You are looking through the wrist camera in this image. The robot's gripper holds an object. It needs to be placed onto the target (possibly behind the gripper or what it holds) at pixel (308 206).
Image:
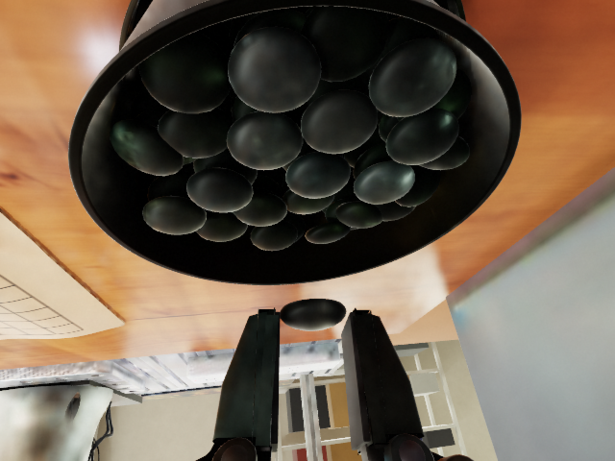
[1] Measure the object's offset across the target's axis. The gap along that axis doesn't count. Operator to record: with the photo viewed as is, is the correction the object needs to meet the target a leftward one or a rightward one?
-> Rightward

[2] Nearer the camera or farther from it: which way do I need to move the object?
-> Farther from it.

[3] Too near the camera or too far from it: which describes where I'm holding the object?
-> Too near the camera.

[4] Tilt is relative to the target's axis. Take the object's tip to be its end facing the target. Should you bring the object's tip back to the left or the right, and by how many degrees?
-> The left, 4°
